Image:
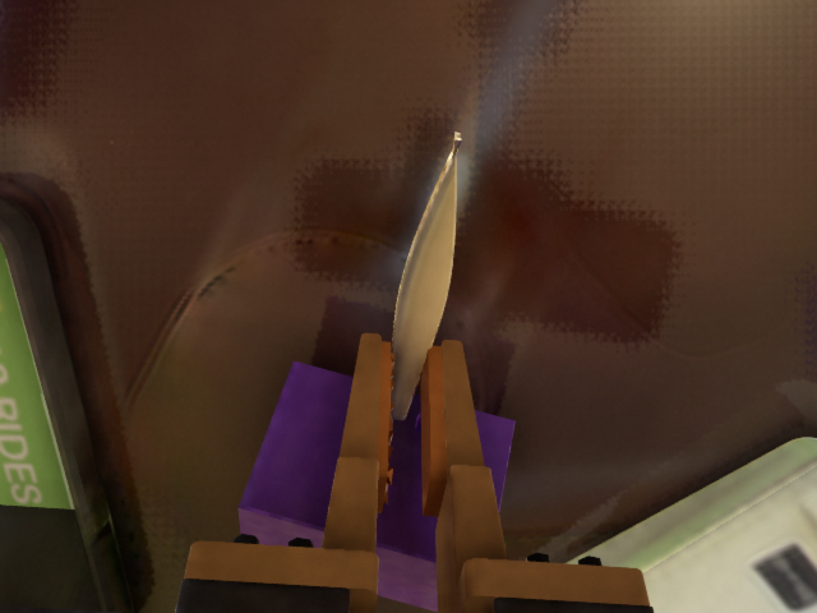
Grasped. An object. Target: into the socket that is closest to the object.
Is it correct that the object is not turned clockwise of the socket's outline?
Yes
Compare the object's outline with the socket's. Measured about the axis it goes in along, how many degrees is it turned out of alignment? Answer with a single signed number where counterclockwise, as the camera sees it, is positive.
+9.3 degrees
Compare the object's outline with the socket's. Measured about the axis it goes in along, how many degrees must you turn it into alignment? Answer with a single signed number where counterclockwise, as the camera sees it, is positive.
-9.3 degrees
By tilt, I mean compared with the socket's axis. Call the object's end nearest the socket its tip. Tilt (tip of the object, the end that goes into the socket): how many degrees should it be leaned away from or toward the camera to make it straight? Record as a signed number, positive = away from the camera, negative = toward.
18.1°
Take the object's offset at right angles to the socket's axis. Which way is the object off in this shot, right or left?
It's off to the left.
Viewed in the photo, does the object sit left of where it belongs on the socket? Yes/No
Yes
